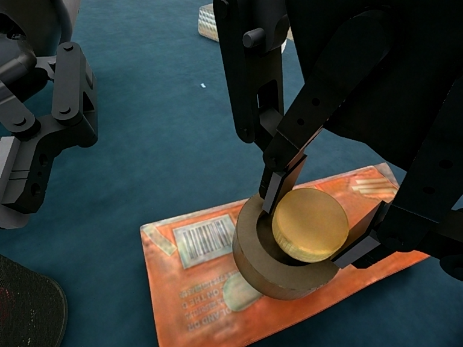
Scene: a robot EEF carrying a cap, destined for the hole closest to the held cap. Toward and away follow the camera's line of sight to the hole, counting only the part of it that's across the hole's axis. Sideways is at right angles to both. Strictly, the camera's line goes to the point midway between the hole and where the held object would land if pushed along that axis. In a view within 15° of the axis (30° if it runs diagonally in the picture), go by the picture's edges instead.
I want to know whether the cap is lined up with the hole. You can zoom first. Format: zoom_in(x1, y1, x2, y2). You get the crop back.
zoom_in(240, 140, 410, 310)
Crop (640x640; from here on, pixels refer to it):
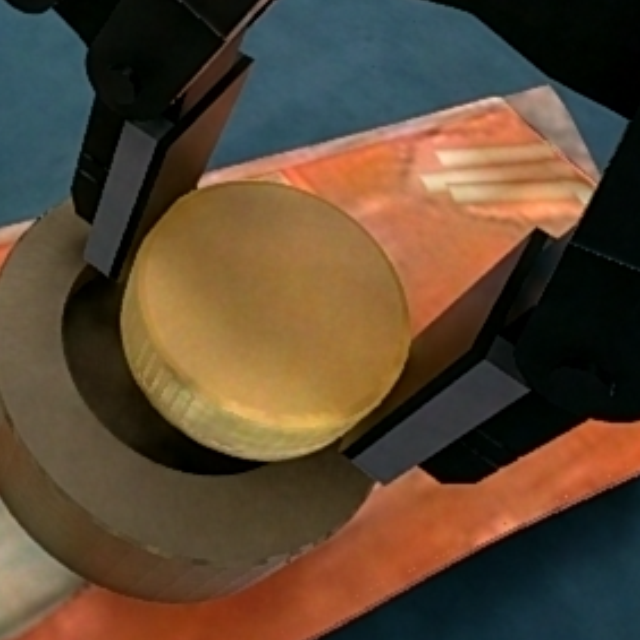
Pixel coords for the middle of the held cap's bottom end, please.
[244, 333]
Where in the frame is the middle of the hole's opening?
[188, 344]
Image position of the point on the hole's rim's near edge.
[116, 438]
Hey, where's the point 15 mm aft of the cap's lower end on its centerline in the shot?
[268, 296]
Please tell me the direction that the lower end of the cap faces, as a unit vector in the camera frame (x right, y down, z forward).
[0.03, 0.56, 0.83]
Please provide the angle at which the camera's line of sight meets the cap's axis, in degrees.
25°
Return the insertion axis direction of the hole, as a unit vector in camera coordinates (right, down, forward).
[-0.10, 0.63, 0.77]
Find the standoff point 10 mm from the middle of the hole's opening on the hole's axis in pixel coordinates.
[207, 315]
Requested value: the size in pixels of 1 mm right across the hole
6.5
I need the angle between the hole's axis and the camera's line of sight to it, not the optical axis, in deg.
32°
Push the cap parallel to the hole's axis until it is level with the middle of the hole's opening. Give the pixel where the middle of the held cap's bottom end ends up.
[237, 341]
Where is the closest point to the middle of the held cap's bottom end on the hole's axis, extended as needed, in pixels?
[193, 335]
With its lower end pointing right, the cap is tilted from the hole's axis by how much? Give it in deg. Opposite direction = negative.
+2
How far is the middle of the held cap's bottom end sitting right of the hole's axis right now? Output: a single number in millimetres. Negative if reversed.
+5.9
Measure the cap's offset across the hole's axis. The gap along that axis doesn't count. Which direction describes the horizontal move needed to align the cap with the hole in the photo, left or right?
Left
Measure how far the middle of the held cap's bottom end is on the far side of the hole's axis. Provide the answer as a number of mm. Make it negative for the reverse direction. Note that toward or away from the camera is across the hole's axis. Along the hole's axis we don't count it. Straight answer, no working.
+6.1
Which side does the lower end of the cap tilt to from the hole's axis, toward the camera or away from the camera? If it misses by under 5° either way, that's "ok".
away
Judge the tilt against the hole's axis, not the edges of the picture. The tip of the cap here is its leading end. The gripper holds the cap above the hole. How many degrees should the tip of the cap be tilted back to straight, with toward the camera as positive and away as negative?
+9°
